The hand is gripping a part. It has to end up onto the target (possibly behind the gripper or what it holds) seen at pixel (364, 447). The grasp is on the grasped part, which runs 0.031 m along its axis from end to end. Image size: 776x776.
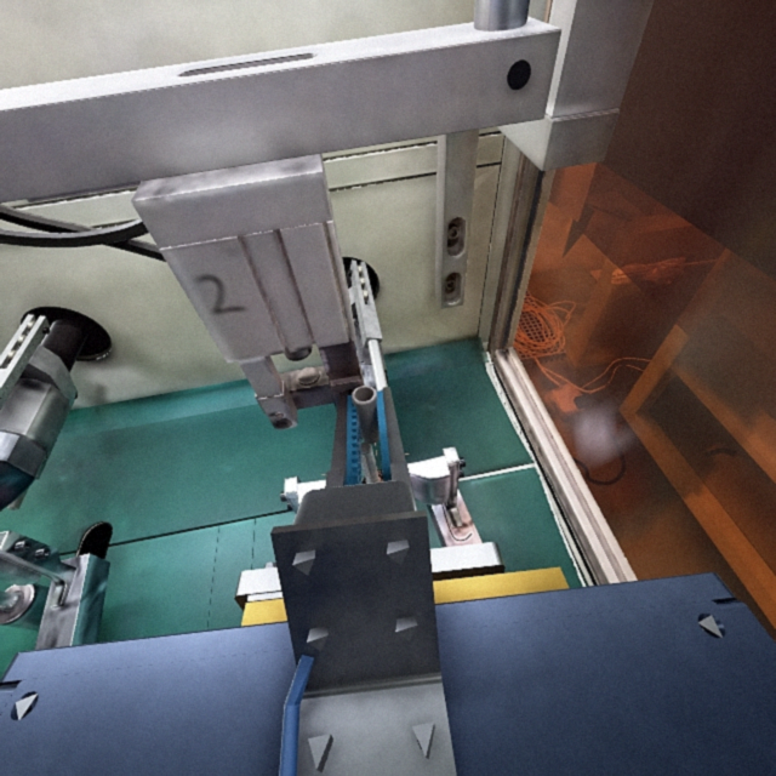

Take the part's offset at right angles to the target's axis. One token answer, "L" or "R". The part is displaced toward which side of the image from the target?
R
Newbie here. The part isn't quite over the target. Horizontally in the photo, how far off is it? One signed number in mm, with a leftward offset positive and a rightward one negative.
-4.6 mm
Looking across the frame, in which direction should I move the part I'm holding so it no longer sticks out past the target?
To the left.
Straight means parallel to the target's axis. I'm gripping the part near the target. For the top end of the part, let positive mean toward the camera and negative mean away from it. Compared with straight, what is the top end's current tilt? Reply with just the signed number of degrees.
-4
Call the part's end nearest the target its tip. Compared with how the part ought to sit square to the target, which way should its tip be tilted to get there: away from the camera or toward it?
Away from the camera
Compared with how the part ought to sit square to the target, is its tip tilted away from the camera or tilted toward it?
Toward it
